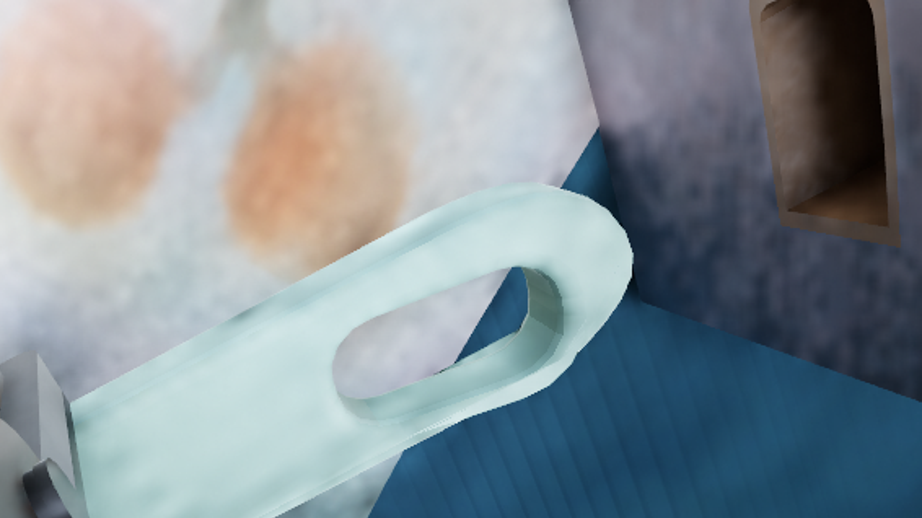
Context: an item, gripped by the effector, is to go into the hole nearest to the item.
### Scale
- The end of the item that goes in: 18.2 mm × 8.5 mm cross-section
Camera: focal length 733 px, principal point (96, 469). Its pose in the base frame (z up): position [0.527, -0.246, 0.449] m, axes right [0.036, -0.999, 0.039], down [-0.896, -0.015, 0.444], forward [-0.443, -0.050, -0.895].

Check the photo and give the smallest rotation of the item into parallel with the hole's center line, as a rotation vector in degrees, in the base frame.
[4, 2, -1]
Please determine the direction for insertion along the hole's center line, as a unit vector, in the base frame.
[0.55, -0.84, 0.00]
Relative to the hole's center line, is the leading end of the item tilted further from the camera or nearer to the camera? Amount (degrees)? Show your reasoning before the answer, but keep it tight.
If it were straight, the item would be seen about 64° from end-on
It's seen about 68° from end-on
Its back end leans 68 - 64 = 4° further from the camera, so its leading end points nearer to the camera
Final answer: Nearer, 4°
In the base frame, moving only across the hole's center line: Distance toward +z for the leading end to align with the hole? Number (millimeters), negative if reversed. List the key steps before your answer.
Move toward the bottom of the picture ≈ -0.1 mm, along [-0.75, -0.49, 0.45]
Move further from the camera ≈ -0.4 mm, along [-0.38, -0.25, -0.89]
z: -0.1 × 0.45 + -0.4 × -0.89 = 0.3 mm
Final answer: 0.3
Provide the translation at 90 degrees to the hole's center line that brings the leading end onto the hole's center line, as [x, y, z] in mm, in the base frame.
[0.2, 0.1, 0.3]
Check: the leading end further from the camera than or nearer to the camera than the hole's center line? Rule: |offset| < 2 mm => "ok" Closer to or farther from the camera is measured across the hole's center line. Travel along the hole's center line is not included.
ok
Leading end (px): (609, 231)
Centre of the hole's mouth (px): (823, 114)
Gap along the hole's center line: 17.9 mm
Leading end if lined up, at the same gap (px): (611, 230)
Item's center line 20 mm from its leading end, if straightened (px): (399, 346)
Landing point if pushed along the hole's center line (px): (820, 117)
